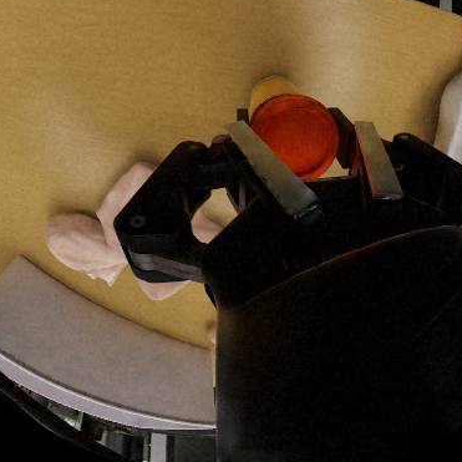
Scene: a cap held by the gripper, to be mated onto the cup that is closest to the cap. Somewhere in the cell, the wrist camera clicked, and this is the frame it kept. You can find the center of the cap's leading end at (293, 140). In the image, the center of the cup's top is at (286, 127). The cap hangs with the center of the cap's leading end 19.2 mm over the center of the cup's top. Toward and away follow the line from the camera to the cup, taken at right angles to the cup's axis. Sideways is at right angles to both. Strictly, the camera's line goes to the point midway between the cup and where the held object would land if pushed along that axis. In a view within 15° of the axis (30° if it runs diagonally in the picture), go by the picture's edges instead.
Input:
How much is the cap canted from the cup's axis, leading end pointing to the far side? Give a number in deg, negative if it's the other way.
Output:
9
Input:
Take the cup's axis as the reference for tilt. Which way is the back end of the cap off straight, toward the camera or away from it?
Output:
Toward the camera, by 9°.
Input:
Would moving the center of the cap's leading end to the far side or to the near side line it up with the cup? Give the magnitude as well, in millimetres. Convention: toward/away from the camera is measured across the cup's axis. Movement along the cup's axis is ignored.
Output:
0 mm
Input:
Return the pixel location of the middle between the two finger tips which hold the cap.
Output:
(286, 121)
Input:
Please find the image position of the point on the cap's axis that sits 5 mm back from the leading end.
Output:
(295, 142)
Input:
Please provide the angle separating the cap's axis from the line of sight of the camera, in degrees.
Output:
21
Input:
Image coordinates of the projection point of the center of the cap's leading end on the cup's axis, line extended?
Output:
(293, 140)
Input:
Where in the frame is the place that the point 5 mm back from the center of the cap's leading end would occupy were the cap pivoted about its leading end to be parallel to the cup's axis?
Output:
(295, 144)
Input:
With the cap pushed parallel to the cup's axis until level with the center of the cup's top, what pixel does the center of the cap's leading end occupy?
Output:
(286, 126)
